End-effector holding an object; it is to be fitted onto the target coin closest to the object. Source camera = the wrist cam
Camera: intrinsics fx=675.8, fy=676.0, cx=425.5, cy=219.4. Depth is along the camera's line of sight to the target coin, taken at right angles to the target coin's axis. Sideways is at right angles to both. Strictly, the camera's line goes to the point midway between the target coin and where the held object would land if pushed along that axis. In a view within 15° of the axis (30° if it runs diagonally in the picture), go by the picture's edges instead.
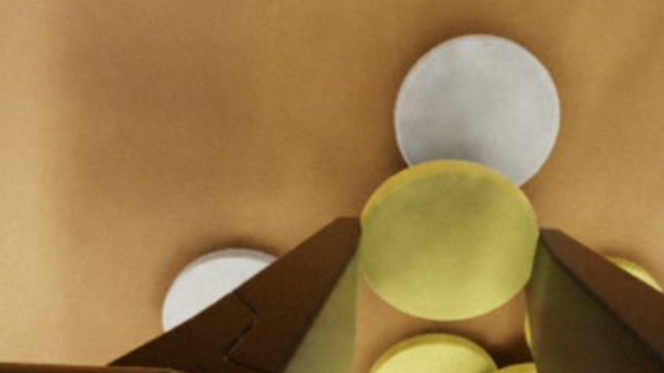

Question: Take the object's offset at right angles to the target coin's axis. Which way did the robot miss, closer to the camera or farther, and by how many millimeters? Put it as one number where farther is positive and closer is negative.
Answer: +11.5 mm

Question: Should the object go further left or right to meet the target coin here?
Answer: right

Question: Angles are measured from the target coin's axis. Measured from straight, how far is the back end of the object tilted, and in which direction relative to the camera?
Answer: 6.5°, away from the camera

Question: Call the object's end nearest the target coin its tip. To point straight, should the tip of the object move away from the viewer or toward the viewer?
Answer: away

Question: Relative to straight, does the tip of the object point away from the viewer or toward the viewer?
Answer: toward

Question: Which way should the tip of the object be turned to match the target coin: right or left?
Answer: Left

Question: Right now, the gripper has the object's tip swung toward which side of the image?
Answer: Right

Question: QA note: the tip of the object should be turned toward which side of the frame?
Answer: Left
